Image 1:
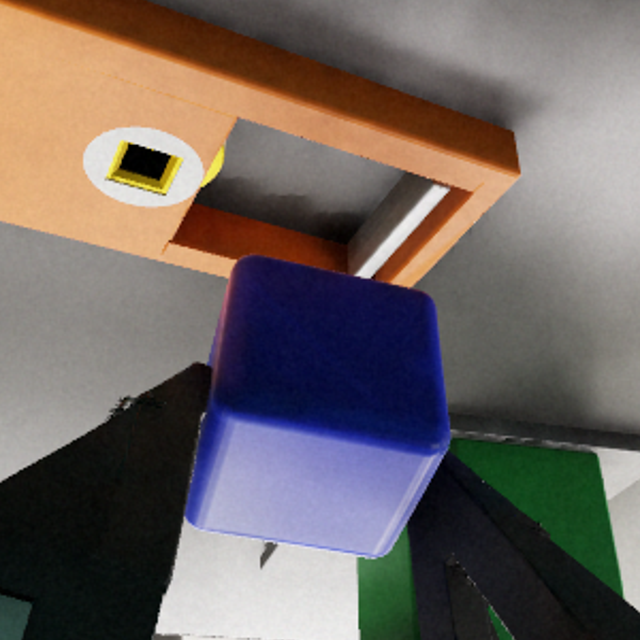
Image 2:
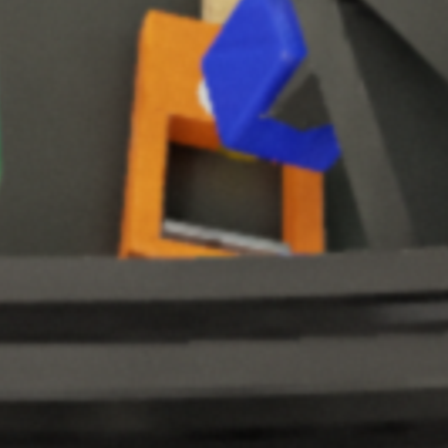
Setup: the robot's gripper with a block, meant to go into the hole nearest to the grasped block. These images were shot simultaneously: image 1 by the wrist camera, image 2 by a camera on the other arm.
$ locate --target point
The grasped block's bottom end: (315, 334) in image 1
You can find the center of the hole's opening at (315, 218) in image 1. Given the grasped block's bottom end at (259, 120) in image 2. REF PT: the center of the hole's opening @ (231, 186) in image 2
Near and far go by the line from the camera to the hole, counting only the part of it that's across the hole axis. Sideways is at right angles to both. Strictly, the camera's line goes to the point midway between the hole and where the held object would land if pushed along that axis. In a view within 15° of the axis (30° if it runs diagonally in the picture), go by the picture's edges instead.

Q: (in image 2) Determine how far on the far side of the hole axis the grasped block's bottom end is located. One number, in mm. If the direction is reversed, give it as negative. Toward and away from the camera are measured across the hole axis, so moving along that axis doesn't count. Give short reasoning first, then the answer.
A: Image 2: leading end at (259, 120), hole at (231, 186)
Image 1: leading end at (315, 334), hole at (315, 218)
Let g be the gap along the axis, d the offset away from image 2's camera, and s the offset to the right in image 2
s ≈ 0.2 mm
In image 2 it looks 22.0 mm out along the axis: 0.7 g + 0.72 d = 22.0
In image 1 it looks 24.0 mm out along the axis: 0.78 g - 0.41 d - 0.47 s = 24.0
Solving: g = 31.1 mm, d = 0.3 mm
=> 0.3

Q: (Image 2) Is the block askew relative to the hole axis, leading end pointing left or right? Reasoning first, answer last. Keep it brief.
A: Leading end at (259, 120)
20 mm back along its center line: (291, 74)
If it were straight, that would be at (278, 76)
The difference has a component of 11.6 px right
At about 3.28 px/mm, that's 11.6 / 3.28 = 3.5 mm
Its back end leans asin(3.5 / 20) = 10° that way, so its leading end points left
=> left

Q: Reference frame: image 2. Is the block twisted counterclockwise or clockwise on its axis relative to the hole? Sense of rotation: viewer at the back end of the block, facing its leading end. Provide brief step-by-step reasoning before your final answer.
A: Across its leading end, its midline runs from (207, 106) to (310, 134)
Matched to the hole, that would run from (206, 99) to (311, 141)
So it's rolled about 10° counterclockwise
=> counterclockwise

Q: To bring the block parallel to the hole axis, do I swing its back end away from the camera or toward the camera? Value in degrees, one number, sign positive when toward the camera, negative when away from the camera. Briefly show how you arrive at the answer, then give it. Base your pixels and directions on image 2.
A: If it were straight, the block would be seen about 47° from end-on
It's seen about 58° from end-on
Its back end leans 58 - 47 = 11° away from the camera, so its leading end points toward the camera
=> 11

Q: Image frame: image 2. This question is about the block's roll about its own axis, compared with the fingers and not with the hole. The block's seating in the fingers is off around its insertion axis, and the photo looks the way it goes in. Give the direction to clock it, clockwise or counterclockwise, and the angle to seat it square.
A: clockwise, 10°

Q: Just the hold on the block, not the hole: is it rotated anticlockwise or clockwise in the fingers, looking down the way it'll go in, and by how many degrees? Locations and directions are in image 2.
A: Anticlockwise, 10°

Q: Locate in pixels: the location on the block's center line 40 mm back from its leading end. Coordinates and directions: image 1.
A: (310, 490)

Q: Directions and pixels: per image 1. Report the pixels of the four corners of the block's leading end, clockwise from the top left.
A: (241, 245), (434, 287), (378, 408), (207, 376)

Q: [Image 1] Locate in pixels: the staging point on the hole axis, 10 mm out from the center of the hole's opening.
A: (316, 253)

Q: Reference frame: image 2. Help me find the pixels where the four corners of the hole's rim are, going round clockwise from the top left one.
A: (168, 111), (296, 137), (297, 264), (159, 238)

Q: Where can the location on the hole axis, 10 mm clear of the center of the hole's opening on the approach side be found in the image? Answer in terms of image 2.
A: (239, 165)

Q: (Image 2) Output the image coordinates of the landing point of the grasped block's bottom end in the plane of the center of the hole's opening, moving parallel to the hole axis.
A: (231, 185)

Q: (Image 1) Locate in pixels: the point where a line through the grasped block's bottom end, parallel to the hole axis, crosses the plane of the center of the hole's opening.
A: (314, 217)

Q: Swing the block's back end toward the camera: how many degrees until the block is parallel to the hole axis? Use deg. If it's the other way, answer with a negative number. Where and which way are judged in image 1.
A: -15

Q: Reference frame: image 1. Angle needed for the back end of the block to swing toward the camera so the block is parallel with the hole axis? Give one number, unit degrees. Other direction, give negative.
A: -15

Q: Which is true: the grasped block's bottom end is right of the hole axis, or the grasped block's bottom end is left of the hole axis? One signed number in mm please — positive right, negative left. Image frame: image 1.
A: -0.2
